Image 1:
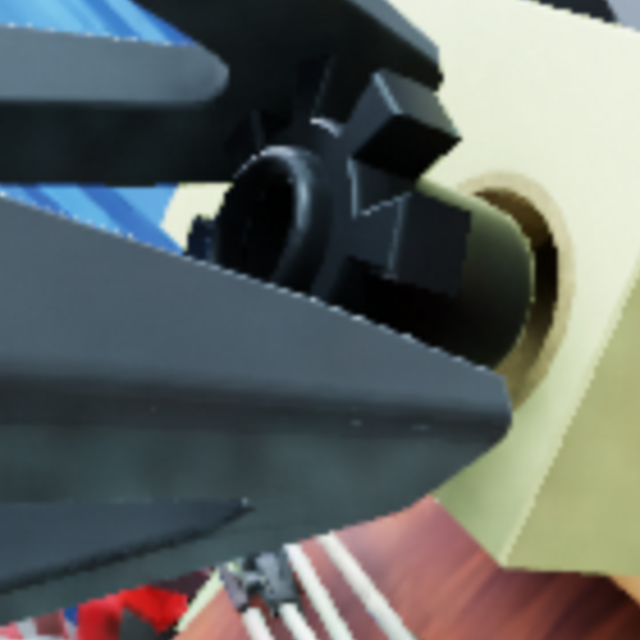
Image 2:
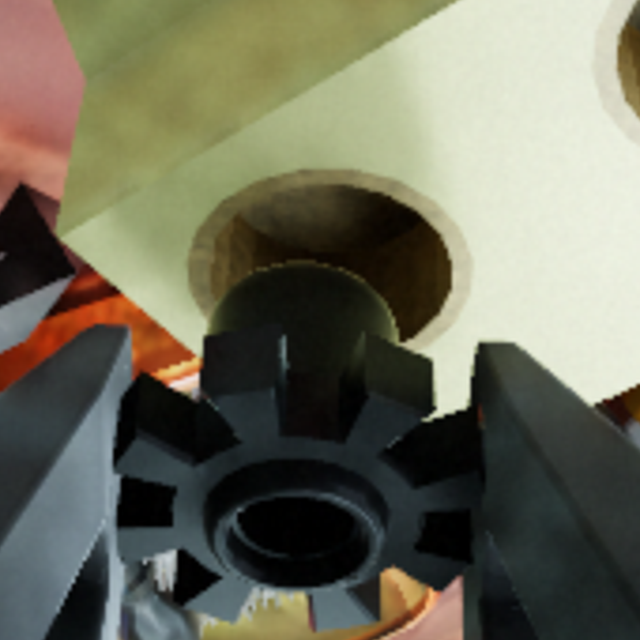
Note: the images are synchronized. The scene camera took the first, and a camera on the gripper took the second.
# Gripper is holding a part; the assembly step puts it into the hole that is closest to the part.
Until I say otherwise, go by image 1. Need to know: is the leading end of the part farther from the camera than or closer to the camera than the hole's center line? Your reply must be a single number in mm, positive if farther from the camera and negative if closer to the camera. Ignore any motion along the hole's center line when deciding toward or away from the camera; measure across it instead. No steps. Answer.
-3
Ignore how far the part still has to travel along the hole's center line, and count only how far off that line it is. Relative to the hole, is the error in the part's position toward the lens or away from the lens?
Toward the lens
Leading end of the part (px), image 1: [475, 297]
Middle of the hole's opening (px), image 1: [473, 297]
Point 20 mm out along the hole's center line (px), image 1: [262, 234]
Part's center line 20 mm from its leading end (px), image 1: [249, 232]
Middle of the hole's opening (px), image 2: [329, 276]
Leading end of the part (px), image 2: [302, 323]
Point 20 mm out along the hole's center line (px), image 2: [324, 492]
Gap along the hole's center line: 3 mm
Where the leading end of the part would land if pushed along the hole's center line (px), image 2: [303, 298]
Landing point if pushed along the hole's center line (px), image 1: [499, 304]
